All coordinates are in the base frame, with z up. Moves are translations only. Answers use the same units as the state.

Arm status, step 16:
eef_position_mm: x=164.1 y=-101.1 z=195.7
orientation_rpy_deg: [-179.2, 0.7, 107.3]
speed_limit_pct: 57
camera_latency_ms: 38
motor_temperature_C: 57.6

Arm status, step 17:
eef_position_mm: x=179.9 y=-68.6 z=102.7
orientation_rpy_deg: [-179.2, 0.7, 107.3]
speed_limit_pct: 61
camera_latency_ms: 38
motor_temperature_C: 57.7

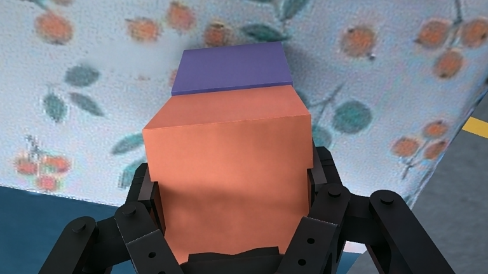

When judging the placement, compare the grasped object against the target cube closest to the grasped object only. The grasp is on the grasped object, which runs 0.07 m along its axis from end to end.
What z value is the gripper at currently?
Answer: 102.7 mm
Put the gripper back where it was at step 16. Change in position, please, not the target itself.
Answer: x=-15.8 y=-32.5 z=93.0
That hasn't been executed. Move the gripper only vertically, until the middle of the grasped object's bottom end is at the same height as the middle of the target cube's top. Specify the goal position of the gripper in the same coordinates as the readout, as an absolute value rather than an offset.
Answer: x=179.9 y=-68.6 z=92.6
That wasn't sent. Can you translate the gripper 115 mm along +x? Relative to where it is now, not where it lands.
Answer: x=115.0 y=0.0 z=0.0
